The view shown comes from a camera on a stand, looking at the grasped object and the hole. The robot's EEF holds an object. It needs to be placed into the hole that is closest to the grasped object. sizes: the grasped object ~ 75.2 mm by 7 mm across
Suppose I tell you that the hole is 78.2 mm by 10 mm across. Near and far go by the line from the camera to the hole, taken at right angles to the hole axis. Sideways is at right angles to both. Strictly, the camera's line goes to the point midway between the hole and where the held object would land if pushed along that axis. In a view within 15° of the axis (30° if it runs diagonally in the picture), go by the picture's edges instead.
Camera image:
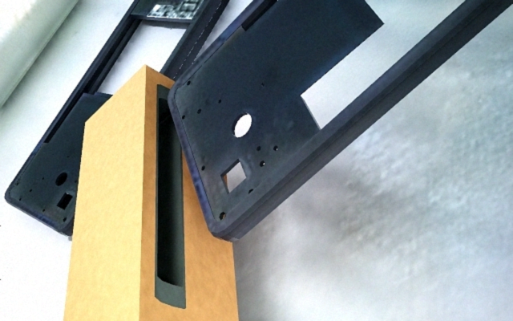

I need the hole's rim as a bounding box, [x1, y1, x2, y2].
[157, 95, 183, 288]

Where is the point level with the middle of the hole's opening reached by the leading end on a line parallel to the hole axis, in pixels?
(172, 178)

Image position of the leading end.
(190, 164)

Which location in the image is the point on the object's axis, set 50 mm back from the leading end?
(295, 63)

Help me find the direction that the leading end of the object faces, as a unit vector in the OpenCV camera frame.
[-0.70, 0.64, 0.34]

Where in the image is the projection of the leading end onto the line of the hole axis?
(187, 168)

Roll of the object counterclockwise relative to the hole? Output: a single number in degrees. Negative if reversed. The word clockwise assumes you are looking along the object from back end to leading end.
4

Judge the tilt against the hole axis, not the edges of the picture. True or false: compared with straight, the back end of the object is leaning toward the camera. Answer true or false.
false

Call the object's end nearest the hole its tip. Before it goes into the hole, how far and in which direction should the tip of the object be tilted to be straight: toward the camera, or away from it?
12° away from the camera

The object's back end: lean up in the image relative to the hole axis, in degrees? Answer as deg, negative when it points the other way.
5

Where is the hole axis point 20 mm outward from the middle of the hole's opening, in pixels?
(207, 152)

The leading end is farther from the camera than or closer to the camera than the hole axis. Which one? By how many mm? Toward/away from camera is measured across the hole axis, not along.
farther, 2.8 mm

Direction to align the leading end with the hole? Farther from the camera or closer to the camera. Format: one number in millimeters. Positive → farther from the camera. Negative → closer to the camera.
-2.8

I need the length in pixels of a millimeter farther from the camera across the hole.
1.8

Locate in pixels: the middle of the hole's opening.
(169, 182)
